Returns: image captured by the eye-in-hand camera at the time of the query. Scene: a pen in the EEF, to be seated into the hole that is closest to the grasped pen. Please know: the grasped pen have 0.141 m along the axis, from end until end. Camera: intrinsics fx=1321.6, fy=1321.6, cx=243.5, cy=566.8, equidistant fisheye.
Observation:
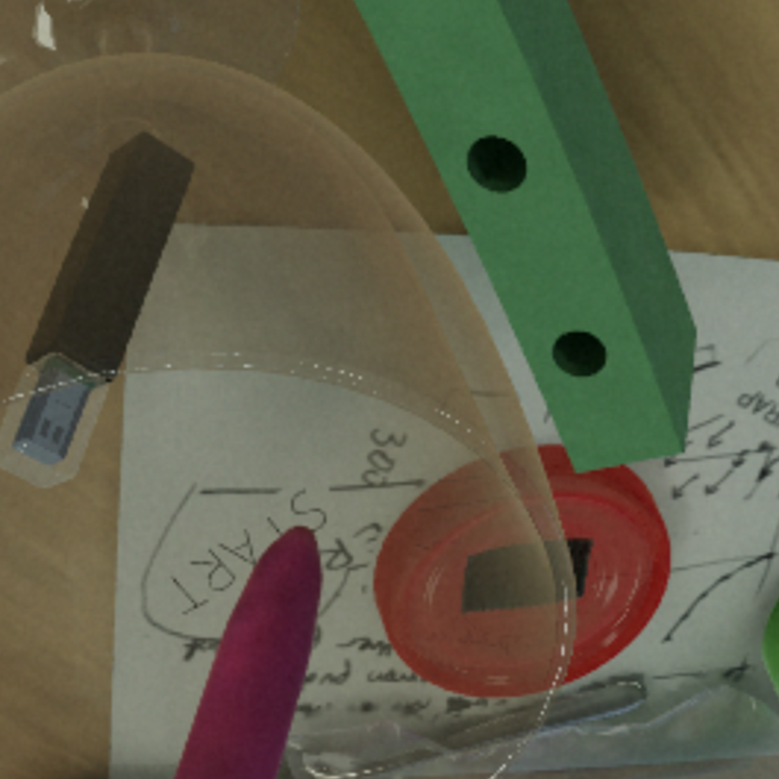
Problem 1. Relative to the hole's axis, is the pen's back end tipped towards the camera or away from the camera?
away
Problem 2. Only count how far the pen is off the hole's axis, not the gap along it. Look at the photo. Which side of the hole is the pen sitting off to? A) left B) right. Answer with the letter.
A
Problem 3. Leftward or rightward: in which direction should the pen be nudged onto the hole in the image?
Rightward
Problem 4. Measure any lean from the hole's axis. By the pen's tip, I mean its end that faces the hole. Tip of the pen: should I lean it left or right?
Right.
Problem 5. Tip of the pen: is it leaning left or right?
Left.
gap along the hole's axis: 11.2 cm
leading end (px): x=303, y=529
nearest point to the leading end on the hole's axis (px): x=336, y=584
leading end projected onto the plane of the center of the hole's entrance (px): x=477, y=123
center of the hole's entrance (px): x=496, y=164
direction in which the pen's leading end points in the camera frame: [0.25, -0.73, 0.64]
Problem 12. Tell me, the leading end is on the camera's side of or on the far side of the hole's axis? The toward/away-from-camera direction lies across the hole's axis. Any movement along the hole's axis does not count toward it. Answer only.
camera's side
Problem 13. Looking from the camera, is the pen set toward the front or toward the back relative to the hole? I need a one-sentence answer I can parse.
It is set toward the front.
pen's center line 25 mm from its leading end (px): x=251, y=700
